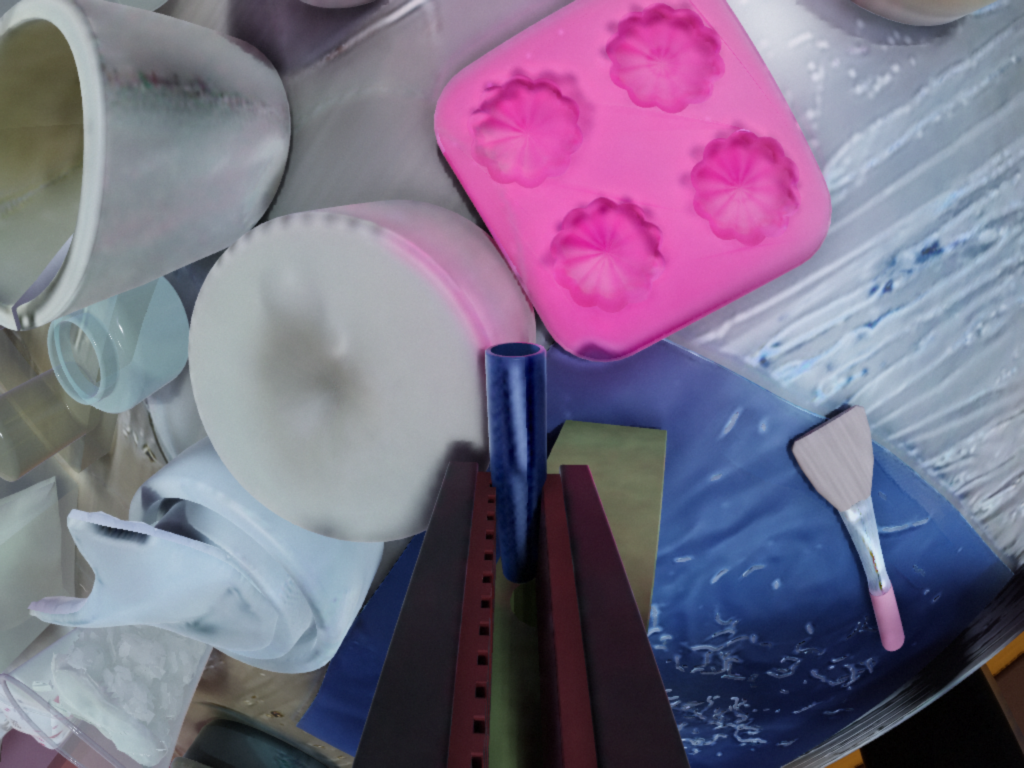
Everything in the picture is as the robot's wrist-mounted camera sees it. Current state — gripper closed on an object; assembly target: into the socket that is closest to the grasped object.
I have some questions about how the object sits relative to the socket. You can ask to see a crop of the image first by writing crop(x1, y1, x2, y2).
crop(410, 440, 670, 700)
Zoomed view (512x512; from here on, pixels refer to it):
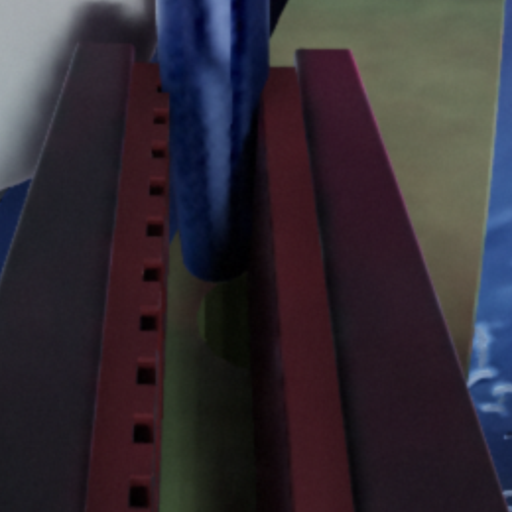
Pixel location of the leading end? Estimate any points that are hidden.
(218,267)
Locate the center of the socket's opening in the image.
(271,317)
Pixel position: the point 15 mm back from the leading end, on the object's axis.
(215,124)
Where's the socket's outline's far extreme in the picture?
(271,267)
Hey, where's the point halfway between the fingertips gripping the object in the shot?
(210,182)
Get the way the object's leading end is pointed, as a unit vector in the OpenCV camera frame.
[0.03, 0.94, 0.33]
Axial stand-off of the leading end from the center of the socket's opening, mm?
4.5 mm
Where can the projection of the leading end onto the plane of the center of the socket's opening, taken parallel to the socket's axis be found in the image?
(219,303)
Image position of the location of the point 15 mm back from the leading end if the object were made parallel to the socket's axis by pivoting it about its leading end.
(217,129)
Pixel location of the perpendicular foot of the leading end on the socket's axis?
(273,282)
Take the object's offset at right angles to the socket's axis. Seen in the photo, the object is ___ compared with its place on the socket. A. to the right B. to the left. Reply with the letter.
B
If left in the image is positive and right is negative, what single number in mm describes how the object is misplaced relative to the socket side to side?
+4.7 mm
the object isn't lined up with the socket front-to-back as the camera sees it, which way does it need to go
forward, toward the camera
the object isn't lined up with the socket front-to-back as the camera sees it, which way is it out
back, away from the camera
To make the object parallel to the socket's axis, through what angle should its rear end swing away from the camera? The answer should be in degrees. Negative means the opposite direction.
-3
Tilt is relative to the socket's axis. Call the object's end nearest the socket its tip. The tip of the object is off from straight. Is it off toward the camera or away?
toward
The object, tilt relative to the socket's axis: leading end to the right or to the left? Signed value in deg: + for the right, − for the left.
1
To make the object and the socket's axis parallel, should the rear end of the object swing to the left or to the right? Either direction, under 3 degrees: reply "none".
none
